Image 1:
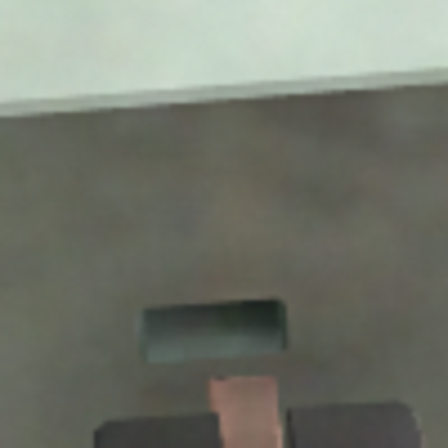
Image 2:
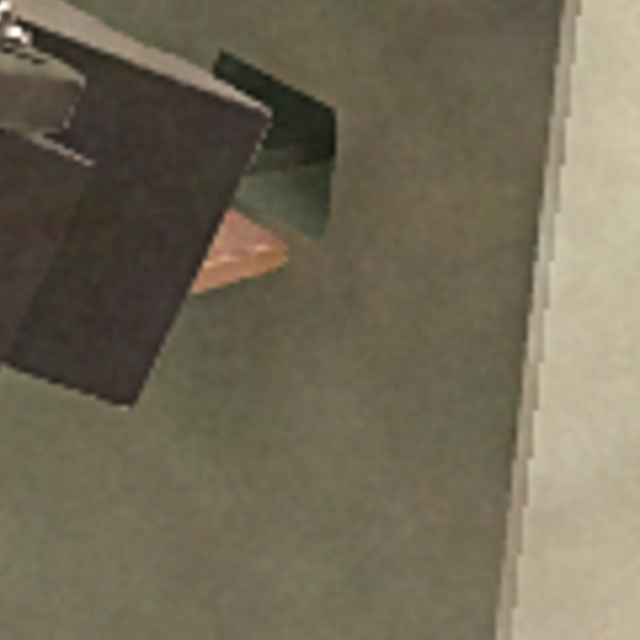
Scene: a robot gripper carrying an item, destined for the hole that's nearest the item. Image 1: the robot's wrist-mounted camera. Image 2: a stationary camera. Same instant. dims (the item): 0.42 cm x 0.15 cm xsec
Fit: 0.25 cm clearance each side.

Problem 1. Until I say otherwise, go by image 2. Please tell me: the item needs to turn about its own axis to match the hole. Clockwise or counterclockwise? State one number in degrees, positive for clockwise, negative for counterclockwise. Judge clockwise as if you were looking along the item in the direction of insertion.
-2

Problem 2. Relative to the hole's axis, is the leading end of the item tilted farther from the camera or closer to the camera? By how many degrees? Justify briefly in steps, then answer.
Leading end at (259, 238)
10 mm back along its center line: (86, 288)
If it were straight, that would be at (88, 269)
The difference has a component of 5.9 px farther from the camera
At about 13.05 px/mm, that's 5.9 / 13.05 = 0.5 mm
Its back end leans asin(0.5 / 10) = 3° that way, so its leading end points closer to the camera
Answer: Closer, 3°

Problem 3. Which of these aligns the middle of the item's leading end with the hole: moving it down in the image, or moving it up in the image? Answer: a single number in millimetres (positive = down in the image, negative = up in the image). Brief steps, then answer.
Leading end at (259, 238), hole at (270, 145)
Gap along the axis ≈ 1.4 mm
Pushed straight in, it lands at (283, 233)
Its miss has a component of 88.8 px down in the image
Scale that way ≈ 21.71 px/mm
Offset = 88.8 / 21.71 = 4.1 mm
Answer: -4.1
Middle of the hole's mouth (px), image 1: (212, 331)
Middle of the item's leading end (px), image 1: (241, 381)
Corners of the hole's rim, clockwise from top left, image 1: (133, 308), (286, 297), (289, 352), (140, 363)
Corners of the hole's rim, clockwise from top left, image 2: (215, 47), (339, 111), (325, 245), (202, 179)
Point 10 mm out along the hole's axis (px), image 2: (98, 176)
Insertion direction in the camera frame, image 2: [0.78, -0.15, 0.61]
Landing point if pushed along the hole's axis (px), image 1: (239, 360)
